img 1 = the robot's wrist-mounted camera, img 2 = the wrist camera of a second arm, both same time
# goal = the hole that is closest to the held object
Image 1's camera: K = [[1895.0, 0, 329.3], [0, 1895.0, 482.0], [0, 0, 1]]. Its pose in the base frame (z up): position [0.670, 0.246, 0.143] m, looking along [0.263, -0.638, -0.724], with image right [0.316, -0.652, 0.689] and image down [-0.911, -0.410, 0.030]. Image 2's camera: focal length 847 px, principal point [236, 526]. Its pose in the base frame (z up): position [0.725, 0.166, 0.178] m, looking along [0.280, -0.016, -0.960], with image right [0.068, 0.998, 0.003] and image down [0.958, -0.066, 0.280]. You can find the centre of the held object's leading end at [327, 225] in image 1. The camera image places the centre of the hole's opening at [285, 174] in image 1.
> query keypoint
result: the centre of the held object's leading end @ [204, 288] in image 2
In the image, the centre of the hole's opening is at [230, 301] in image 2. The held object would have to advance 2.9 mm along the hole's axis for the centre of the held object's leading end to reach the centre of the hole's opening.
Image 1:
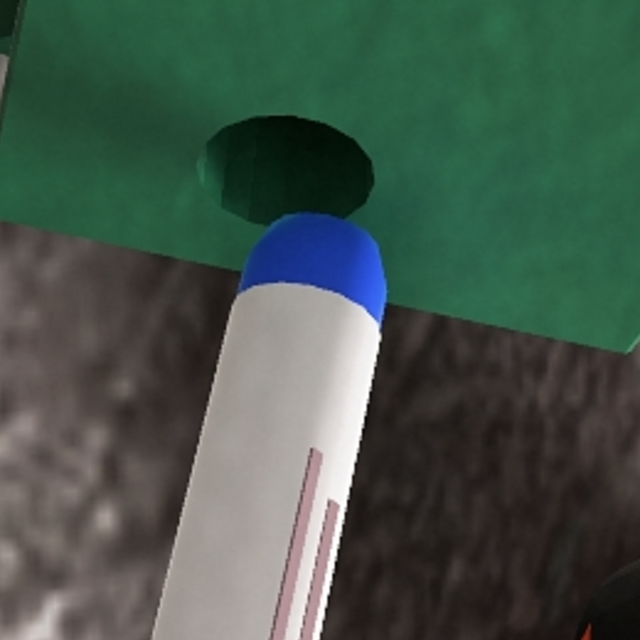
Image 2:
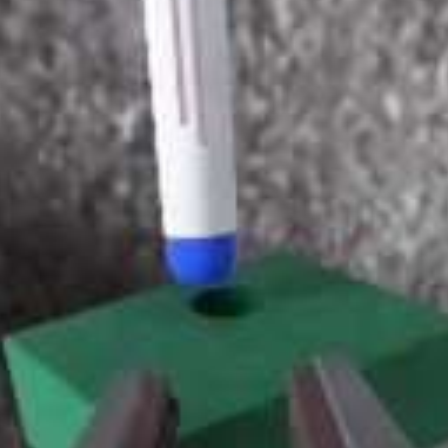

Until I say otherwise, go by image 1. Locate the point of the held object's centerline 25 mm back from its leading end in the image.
[262, 519]
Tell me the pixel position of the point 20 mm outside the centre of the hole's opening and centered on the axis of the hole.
[265, 394]
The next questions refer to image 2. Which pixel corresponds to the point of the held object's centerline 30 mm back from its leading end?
[190, 76]
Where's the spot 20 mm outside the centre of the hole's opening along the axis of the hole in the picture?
[221, 172]
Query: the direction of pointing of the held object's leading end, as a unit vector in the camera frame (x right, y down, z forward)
[0.05, 0.89, 0.46]
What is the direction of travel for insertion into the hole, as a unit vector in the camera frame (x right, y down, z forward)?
[0.06, 0.80, 0.59]
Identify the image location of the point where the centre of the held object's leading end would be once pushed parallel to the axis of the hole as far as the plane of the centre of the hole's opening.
[206, 305]
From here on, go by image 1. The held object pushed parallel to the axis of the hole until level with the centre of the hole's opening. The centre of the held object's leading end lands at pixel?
[329, 195]
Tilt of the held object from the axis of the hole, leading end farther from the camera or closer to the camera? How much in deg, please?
Closer, 6°
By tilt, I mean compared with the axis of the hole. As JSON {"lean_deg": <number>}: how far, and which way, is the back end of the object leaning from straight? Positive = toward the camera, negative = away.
{"lean_deg": -6}
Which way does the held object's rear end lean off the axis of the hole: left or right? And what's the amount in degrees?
Left, 7°
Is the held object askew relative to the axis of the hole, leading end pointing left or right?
Right
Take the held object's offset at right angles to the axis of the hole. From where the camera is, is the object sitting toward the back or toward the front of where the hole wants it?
back
